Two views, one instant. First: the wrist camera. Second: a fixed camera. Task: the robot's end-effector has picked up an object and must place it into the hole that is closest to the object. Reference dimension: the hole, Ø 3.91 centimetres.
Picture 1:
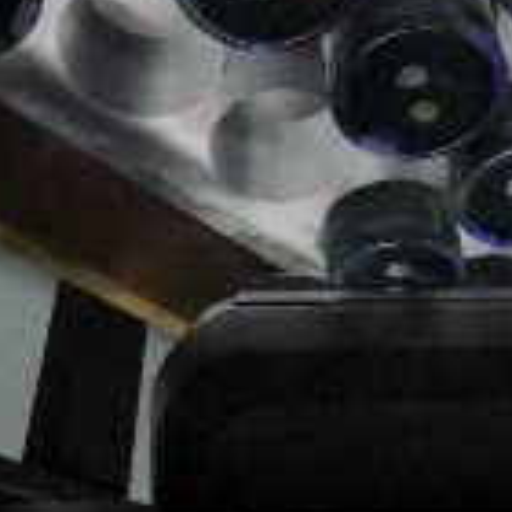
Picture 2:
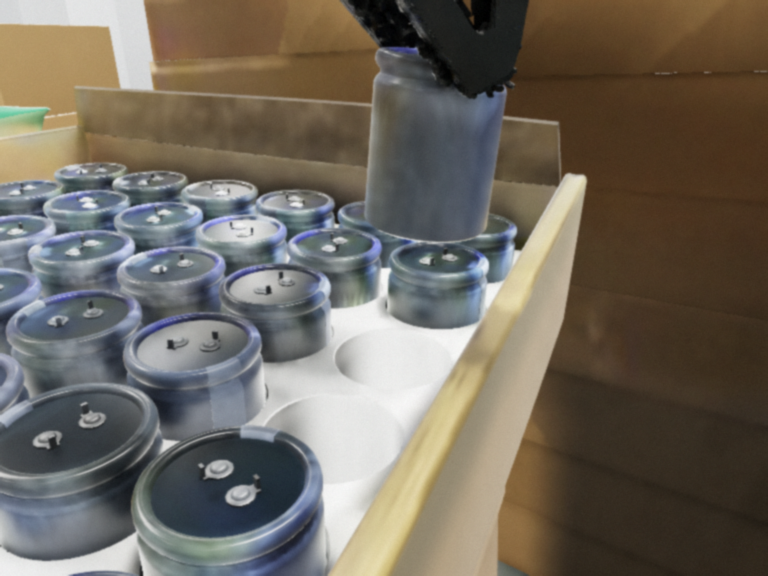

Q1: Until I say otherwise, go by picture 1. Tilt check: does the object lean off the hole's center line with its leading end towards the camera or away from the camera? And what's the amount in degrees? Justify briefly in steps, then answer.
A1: Leading end at (288, 318)
10 mm back along its center line: (288, 356)
If it were straight, that would be at (289, 354)
The difference has a component of 1.5 px away from the camera
At about 2.44 px/mm, that's 1.5 / 2.44 = 0.6 mm
Its back end leans asin(0.6 / 10) = 3° that way, so its leading end points towards the camera
Final answer: towards, 3 degrees
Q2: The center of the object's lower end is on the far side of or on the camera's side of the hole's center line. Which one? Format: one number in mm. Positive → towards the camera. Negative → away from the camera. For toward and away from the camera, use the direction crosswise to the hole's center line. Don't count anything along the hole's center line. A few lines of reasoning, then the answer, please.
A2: Picture 1: leading end at (288, 318), hole at (283, 151)
Picture 2: leading end at (424, 222), hole at (392, 356)
Let g be the gap along the axis, d the offset away from picture 1's camera, and s the offset to the right in picture 1
s ≈ 0.1 mm
In picture 1 it looks 38.5 mm out along the axis: 0.68 g + 0.74 d = 38.5
In picture 2 it looks 8.9 mm across the axis (right is positive): 0.91 d - 0.41 s = 8.9
Solving: g = 45.9 mm, d = 9.8 mm
Final answer: -9.8
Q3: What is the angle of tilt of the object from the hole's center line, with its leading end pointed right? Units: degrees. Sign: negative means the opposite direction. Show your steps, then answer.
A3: Leading end at (288, 318)
10 mm back along its center line: (288, 356)
If it were straight, that would be at (289, 354)
The difference has a component of 0.6 px left
At about 4.42 px/mm, that's 0.6 / 4.42 = 0.1 mm
Its back end leans asin(0.1 / 10) = 1° that way, so its leading end points right
Final answer: 1
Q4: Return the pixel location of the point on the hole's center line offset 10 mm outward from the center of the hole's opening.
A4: (284, 178)
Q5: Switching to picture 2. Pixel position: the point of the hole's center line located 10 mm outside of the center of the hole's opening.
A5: (393, 330)
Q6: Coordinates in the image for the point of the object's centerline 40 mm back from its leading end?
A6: (439, 90)
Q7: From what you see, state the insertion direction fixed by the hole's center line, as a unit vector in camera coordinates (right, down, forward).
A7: [-0.02, 0.91, 0.42]
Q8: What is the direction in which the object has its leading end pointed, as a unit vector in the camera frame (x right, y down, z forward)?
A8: [-0.08, 0.91, 0.40]
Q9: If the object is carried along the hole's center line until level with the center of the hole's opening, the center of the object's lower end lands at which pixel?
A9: (418, 350)
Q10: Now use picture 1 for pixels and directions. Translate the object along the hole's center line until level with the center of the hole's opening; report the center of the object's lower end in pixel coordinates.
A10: (284, 178)
